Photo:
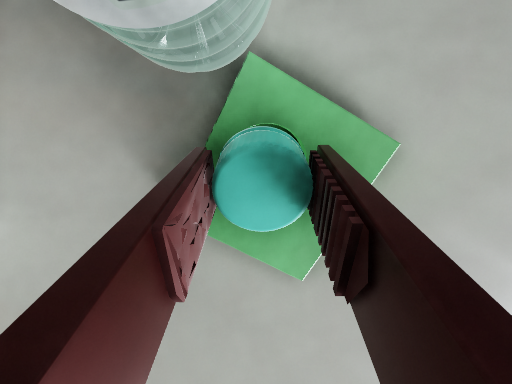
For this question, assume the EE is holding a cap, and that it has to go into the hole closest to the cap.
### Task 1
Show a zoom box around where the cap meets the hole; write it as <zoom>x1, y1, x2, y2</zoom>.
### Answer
<zoom>150, 60, 340, 250</zoom>
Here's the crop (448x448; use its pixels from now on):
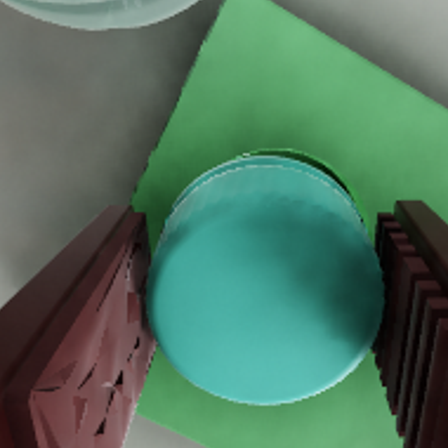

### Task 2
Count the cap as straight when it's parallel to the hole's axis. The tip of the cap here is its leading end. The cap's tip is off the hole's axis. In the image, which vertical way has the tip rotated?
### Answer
Up

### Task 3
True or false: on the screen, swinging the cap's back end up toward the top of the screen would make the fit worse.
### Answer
False
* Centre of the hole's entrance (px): (275, 249)
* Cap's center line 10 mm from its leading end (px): (264, 289)
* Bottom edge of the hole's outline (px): (274, 339)
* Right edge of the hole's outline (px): (372, 249)
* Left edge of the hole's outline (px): (179, 248)
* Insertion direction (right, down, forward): [0.02, -0.28, 0.96]
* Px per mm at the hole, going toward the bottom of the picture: 5.5
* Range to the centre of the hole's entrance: 9.4 cm

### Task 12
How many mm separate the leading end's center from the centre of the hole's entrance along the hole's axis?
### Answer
Can't tell exactly from nearly end-on: about 5 to 16 mm. A look from the side would help.
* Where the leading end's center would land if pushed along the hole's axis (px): (263, 250)
